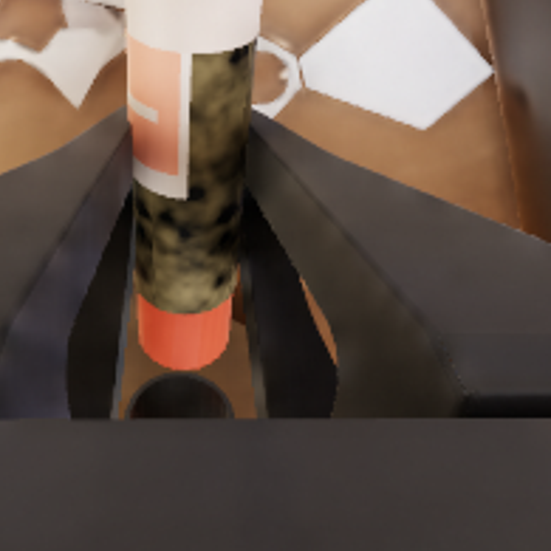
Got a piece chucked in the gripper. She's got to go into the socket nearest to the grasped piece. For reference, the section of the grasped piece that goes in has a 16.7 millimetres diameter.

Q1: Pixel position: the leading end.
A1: (183, 334)

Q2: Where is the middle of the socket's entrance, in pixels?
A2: (179, 419)

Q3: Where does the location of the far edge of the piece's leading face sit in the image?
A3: (184, 300)

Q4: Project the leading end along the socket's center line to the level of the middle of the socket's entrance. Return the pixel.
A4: (181, 409)

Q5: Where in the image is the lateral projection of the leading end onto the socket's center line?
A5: (181, 344)

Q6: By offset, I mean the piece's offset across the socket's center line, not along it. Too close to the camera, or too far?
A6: Too far.
